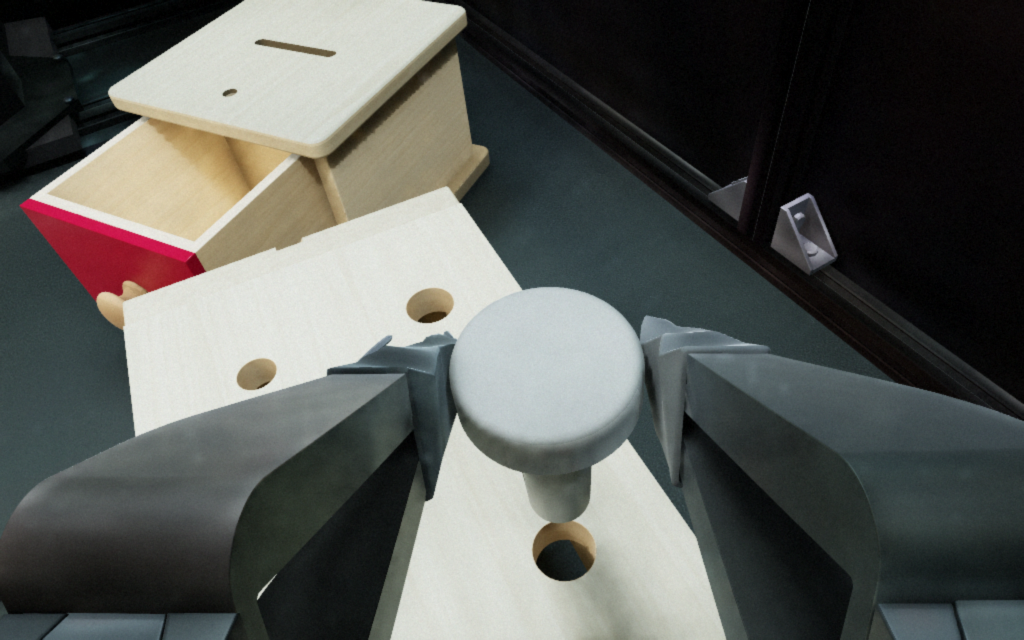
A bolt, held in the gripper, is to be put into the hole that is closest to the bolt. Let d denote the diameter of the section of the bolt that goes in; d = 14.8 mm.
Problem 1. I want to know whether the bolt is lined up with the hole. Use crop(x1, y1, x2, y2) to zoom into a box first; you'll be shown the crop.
crop(420, 310, 740, 630)
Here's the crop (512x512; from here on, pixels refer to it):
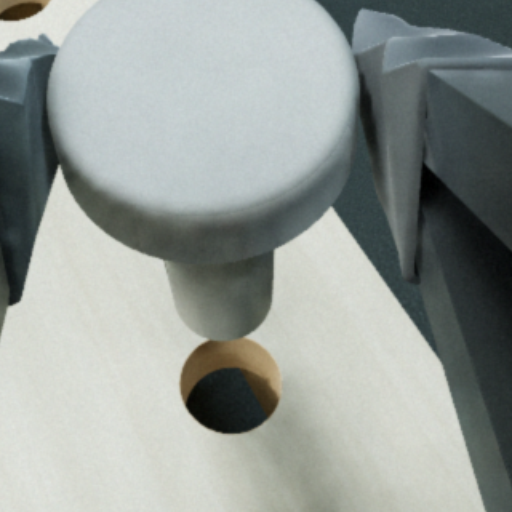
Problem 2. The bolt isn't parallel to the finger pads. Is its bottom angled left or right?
Right
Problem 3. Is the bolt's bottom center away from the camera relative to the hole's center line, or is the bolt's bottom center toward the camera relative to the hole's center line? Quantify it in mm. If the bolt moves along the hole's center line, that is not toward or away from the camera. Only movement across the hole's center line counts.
Away, 5.8 mm
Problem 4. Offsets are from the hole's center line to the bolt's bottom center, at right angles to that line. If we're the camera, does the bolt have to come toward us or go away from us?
toward us
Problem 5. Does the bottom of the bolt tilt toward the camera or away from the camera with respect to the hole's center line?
Away
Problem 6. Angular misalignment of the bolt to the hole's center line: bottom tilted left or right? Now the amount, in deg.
Right, 1°
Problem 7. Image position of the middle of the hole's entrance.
(230, 383)
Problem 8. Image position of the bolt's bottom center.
(222, 294)
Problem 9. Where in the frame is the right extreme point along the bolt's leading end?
(272, 291)
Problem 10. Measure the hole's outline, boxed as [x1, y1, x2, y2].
[180, 335, 281, 433]
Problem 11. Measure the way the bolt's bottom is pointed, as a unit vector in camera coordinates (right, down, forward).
[0.10, 0.62, 0.78]
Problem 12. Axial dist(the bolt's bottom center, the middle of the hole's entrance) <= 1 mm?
No
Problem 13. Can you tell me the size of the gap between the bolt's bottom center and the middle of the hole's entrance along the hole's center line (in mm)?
17.7 mm
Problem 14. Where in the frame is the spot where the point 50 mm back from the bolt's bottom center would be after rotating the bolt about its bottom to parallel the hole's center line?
(207, 82)
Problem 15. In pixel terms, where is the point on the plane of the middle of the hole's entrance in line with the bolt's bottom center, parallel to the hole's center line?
(226, 347)
